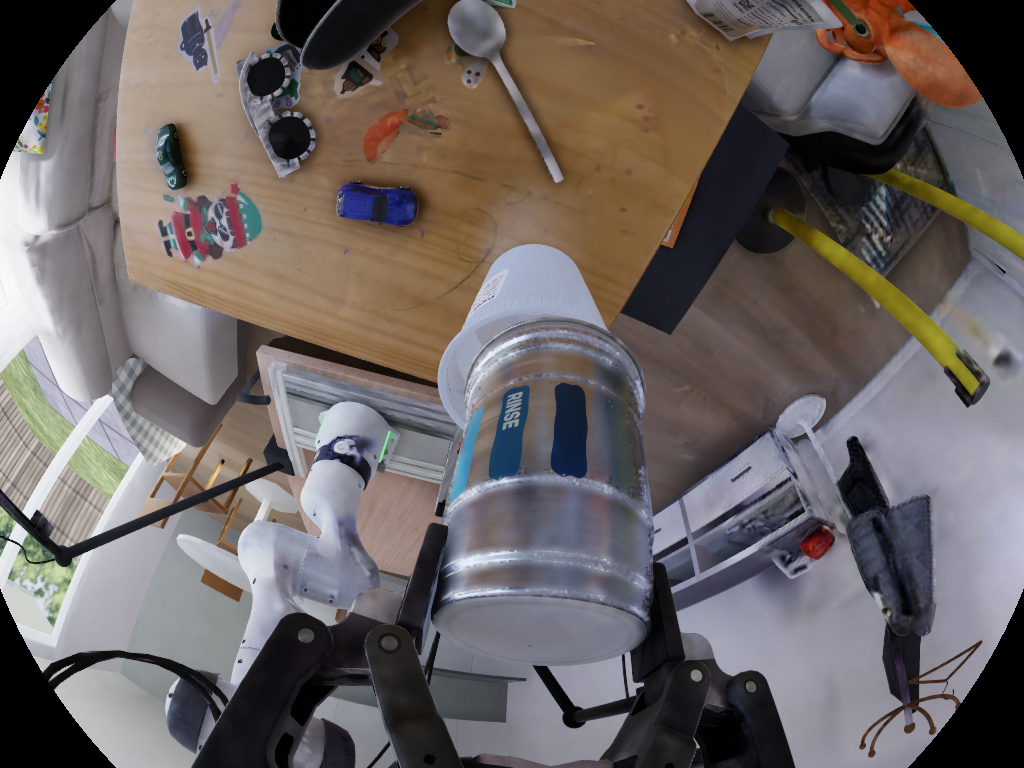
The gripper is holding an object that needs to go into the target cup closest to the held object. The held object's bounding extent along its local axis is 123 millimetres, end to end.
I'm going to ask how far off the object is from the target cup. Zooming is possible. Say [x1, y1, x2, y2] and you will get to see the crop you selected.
[260, 190, 820, 750]
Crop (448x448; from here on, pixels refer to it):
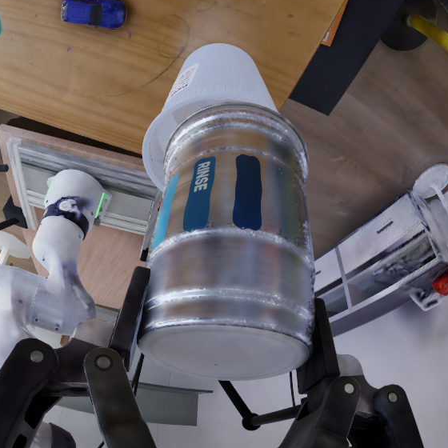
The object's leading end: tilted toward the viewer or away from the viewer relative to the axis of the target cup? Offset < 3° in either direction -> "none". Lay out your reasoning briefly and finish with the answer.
If it were straight, the object would be seen about 43° from end-on
It's seen about 35° from end-on
Its back end leans 43 - 35 = 8° toward the viewer, so its leading end points away from the viewer
Answer: Away
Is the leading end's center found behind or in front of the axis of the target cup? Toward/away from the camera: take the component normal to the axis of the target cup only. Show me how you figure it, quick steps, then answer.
Leading end at (235, 169), target cup at (219, 162)
Gap along the axis ≈ 23.3 mm
Pushed straight in, it lands at (234, 146)
Its miss has a component of 15.5 px toward the viewer
Scale that way ≈ 1.05 px/mm
Offset = 15.5 / 1.05 = 14.8 mm
Answer: In front
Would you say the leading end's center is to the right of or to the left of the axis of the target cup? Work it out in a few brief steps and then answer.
Leading end at (235, 169), target cup at (219, 162)
Gap along the axis ≈ 23.3 mm
Pushed straight in, it lands at (234, 146)
Its miss has a component of 15.2 px to the right
Scale that way ≈ 1.38 px/mm
Offset = 15.2 / 1.38 = 11.0 mm
Answer: Right
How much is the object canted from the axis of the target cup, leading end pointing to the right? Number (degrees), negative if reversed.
3
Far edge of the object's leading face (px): (235, 221)
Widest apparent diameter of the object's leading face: 145 px
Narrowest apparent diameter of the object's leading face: 120 px
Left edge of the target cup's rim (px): (146, 164)
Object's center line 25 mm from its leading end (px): (234, 193)
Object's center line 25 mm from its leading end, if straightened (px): (237, 198)
